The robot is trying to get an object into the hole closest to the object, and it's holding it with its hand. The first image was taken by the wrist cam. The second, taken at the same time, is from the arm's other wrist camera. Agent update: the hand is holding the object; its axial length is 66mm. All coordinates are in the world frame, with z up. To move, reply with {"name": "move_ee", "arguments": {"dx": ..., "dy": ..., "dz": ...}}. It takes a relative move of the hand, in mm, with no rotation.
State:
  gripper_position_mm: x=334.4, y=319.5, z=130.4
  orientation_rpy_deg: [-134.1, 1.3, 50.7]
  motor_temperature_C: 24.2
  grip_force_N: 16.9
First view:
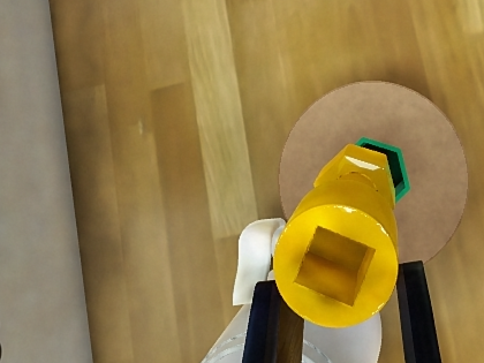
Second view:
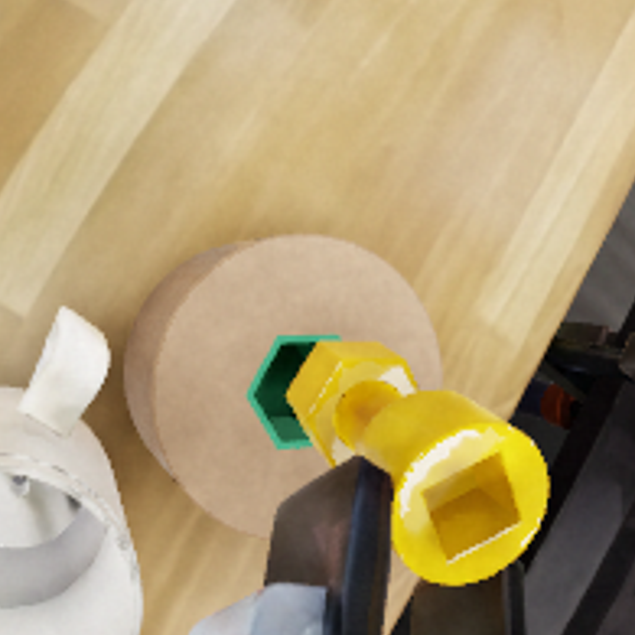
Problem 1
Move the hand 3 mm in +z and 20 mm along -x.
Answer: {"name": "move_ee", "arguments": {"dx": -20.0, "dy": 0.0, "dz": 3.0}}
